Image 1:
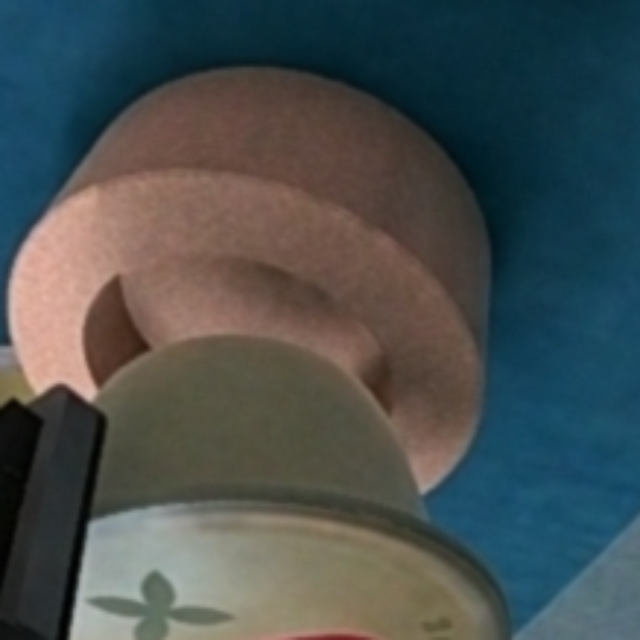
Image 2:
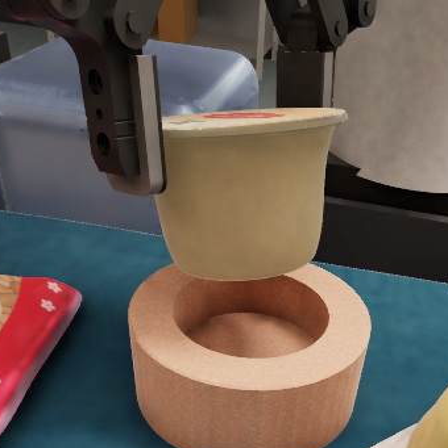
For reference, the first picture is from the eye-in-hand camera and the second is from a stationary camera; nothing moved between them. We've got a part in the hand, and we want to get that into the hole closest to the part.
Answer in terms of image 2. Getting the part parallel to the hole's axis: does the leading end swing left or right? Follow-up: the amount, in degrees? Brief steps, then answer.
Leading end at (245, 260)
50 mm back along its center line: (233, 116)
If it were straight, that would be at (252, 124)
The difference has a component of 19.3 px left
At about 2.98 px/mm, that's 19.3 / 2.98 = 6.5 mm
Its rear end leans asin(6.5 / 50) = 7° that way, so its leading end points right
So: 7 degrees left
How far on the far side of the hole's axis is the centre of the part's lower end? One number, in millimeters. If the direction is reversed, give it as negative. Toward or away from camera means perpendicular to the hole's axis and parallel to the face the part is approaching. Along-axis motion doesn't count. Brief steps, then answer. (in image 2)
Image 2: leading end at (245, 260), hole at (251, 309)
Image 1: leading end at (235, 446), hole at (233, 380)
Let g be the gap along the axis, d the offset away from image 2's camera, and s the offset to the right in image 2
s ≈ -3.4 mm
In image 2 it looks 18.5 mm out along the axis: 0.83 g + 0.56 d = 18.5
In image 1 it looks 4.3 mm across the axis (right is positive): 0.99 d + 0.16 s = 4.3
Solving: g = 19.0 mm, d = 4.9 mm
So: 4.9
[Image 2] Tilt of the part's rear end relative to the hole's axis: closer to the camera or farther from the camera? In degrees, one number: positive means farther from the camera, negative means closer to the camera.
14
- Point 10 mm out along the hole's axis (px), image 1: (220, 416)
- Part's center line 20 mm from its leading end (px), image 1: (236, 527)
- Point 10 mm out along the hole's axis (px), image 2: (252, 288)
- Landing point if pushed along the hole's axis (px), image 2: (243, 302)
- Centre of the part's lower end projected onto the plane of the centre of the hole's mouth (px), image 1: (258, 375)
